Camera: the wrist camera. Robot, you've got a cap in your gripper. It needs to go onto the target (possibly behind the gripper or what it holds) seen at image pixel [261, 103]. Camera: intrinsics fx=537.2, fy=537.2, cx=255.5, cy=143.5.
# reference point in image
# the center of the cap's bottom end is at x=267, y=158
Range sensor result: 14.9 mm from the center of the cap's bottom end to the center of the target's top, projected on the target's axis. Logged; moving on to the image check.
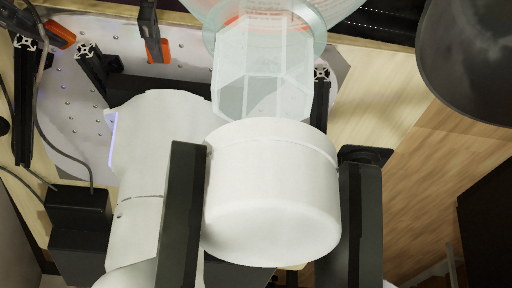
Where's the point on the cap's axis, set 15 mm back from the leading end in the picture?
x=266, y=217

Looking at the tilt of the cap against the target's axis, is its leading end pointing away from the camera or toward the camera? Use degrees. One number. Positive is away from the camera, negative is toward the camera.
5

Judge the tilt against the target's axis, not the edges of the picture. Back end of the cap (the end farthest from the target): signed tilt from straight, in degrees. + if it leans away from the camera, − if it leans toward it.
-5°

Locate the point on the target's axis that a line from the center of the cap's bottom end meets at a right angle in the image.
x=259, y=157

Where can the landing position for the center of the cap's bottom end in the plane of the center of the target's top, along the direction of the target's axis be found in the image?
x=269, y=103

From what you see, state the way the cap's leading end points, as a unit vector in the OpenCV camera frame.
[0.03, -0.81, 0.58]

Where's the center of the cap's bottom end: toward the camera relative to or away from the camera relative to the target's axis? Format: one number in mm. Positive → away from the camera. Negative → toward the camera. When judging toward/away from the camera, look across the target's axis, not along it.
0
